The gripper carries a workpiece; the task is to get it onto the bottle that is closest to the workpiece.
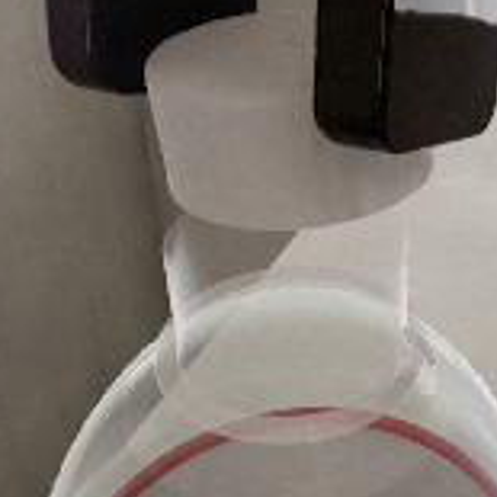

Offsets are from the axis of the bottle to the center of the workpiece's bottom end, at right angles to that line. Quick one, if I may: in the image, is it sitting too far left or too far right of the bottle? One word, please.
right
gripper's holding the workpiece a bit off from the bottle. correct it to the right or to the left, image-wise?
to the left
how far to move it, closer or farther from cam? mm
closer, 8 mm
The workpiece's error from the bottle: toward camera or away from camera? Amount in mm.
Away from camera, 8 mm.
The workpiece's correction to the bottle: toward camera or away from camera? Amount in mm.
Toward camera, 8 mm.
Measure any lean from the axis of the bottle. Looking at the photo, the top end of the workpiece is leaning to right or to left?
left
